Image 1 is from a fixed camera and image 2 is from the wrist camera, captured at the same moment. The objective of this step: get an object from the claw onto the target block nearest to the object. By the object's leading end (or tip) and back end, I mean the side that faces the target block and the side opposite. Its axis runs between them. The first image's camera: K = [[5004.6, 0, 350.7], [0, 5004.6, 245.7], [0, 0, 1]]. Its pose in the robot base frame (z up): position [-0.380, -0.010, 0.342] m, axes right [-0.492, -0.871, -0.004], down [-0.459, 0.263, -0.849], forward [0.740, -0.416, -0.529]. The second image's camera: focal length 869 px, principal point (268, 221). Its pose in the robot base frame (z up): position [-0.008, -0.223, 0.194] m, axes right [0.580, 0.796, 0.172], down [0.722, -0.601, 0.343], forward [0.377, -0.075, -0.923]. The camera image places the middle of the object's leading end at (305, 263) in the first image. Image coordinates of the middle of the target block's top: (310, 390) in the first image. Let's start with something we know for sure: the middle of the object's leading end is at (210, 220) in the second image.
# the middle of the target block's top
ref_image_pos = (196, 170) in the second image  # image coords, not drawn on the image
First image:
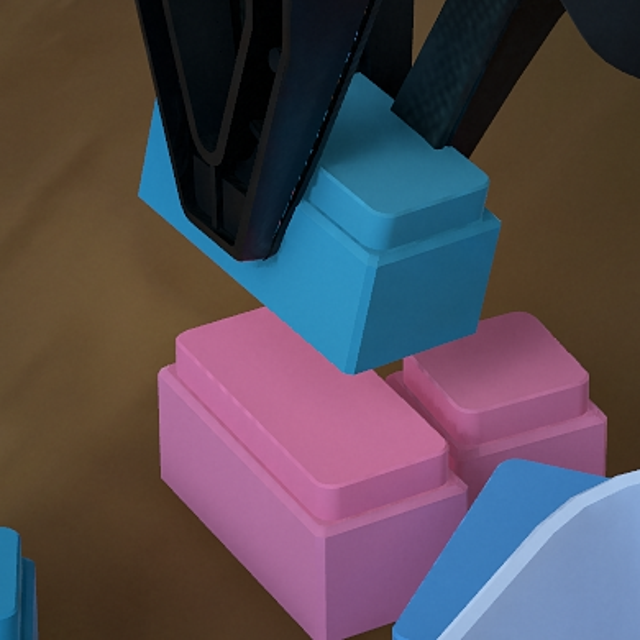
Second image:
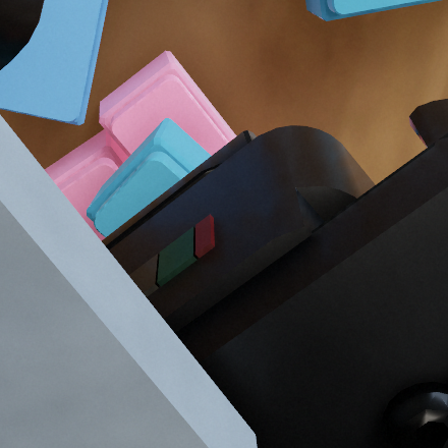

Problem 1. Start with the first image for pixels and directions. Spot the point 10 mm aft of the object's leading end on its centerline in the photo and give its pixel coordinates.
(320, 192)
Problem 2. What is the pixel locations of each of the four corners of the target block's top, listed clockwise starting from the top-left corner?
(167, 334), (298, 294), (458, 447), (322, 491)
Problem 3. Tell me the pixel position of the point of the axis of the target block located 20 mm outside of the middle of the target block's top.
(308, 243)
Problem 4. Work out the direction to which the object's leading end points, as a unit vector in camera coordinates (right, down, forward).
[-0.17, 0.81, 0.55]
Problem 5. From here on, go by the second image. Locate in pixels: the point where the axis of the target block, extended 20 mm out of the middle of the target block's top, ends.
(206, 200)
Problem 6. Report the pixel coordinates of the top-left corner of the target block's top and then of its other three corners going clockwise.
(104, 127), (173, 72), (282, 210), (217, 259)
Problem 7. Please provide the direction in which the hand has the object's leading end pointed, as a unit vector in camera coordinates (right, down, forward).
[0.01, -0.33, 0.94]
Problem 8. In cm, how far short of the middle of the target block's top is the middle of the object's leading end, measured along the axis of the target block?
1.33 cm
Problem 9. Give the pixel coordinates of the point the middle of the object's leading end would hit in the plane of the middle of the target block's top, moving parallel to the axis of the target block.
(203, 198)
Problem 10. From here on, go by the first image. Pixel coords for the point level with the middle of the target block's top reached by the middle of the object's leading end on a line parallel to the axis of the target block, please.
(306, 359)
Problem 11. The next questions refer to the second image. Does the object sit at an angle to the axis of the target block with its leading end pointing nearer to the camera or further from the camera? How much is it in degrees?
Further, 3.9 degrees
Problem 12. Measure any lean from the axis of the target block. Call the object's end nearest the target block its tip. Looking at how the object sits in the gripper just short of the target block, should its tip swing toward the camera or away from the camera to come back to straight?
Its tip should swing 3.9° toward the camera.
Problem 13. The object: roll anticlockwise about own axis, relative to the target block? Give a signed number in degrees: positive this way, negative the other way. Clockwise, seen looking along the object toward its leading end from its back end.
10.2
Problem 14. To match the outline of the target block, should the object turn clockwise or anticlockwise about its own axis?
Clockwise
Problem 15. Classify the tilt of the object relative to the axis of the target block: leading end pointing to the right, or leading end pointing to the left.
Right
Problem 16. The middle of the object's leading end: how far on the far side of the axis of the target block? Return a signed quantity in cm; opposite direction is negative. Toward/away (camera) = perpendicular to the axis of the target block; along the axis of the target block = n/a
0.65
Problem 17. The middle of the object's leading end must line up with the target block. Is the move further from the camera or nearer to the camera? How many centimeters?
Nearer, 0.65 cm
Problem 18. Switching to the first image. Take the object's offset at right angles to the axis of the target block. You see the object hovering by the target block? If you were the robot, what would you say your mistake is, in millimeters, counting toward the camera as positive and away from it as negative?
-6.6 mm
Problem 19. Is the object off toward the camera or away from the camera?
away from the camera
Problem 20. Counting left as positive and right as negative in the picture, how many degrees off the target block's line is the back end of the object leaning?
-10.1°
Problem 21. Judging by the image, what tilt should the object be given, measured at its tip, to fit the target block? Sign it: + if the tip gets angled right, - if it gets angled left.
10.1°
